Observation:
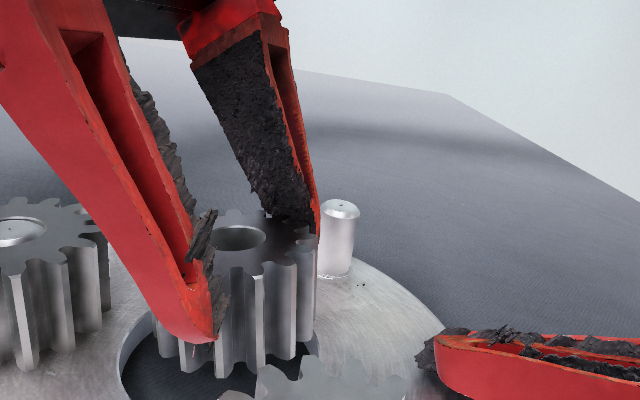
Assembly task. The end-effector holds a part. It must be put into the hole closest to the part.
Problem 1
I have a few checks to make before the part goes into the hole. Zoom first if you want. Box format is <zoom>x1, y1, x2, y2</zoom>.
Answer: <zoom>30, 20, 410, 400</zoom>
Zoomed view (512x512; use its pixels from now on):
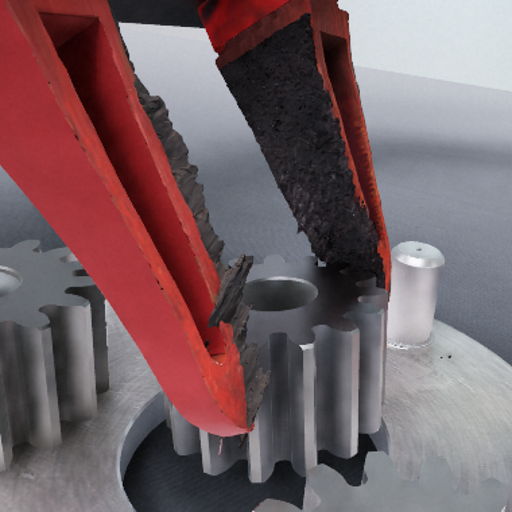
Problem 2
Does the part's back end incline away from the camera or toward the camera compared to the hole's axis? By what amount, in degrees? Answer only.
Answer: 4° away
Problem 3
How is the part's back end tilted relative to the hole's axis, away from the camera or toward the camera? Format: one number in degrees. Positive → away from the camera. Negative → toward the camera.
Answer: 4
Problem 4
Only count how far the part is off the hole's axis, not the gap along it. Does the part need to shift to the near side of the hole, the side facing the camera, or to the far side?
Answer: near
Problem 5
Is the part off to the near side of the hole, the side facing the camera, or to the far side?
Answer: far
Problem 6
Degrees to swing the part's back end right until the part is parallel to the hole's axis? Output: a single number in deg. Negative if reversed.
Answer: 6
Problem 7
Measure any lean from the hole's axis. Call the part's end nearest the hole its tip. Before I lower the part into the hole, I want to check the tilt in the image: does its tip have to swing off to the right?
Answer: No
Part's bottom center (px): x=280, y=406
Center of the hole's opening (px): x=262, y=437
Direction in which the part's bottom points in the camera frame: [-0.03, 0.95, 0.32]
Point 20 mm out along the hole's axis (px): x=269, y=352
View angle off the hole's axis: 48°
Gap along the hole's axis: 0.39 cm
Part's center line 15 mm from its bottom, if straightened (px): x=285, y=344
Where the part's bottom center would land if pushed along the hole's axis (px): x=278, y=422
